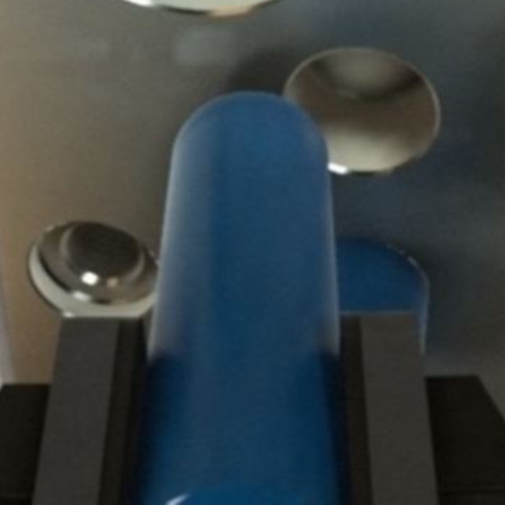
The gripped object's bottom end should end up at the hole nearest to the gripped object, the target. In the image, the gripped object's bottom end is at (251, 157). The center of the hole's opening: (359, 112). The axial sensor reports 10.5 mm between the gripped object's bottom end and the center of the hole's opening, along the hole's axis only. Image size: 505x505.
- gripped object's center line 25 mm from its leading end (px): (247, 283)
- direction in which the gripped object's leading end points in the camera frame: [-0.02, -0.39, 0.92]
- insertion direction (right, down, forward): [0.13, -0.52, 0.85]
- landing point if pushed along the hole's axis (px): (265, 103)
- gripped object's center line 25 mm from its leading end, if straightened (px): (211, 309)
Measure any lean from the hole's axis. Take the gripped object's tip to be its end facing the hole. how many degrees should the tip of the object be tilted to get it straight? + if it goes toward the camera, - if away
+10°
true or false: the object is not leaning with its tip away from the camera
false
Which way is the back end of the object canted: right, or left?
It's canted right.
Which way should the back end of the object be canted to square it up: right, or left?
It should be canted left.
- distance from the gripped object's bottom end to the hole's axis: 11.7 mm
